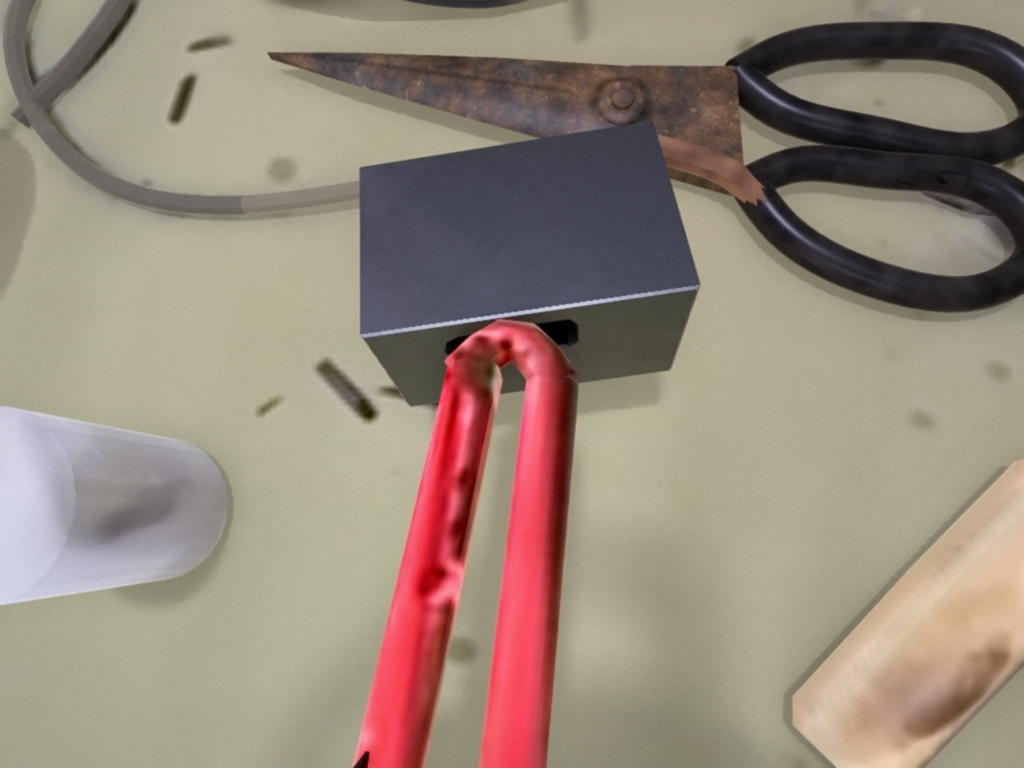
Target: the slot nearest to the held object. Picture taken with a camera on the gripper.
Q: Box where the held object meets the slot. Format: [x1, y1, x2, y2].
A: [190, 138, 820, 768]
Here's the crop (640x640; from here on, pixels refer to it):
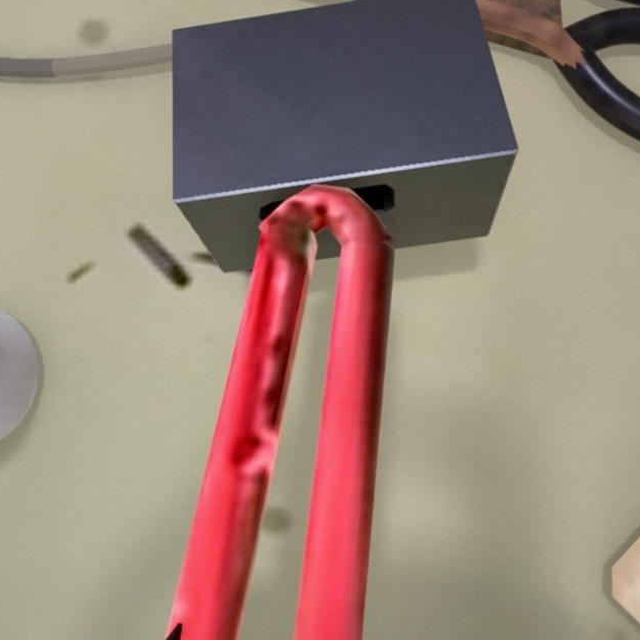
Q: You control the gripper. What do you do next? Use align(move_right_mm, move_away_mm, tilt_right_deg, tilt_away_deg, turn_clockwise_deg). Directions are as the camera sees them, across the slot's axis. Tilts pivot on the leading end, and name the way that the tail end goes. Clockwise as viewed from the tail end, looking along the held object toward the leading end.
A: align(-1.5, 8.9, 15, -2, 0)
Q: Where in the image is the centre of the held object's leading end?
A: (332, 187)
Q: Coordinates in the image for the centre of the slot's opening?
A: (326, 207)
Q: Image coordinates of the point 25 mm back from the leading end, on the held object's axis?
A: (307, 336)
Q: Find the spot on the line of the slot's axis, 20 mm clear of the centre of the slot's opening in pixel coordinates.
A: (339, 314)
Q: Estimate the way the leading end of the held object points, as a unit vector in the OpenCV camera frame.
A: [0.15, -0.92, 0.37]
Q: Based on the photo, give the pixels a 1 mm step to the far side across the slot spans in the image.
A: 2.7
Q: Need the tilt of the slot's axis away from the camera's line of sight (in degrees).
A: 62
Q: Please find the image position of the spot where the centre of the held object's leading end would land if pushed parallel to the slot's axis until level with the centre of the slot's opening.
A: (331, 180)
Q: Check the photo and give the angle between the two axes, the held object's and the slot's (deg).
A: 15
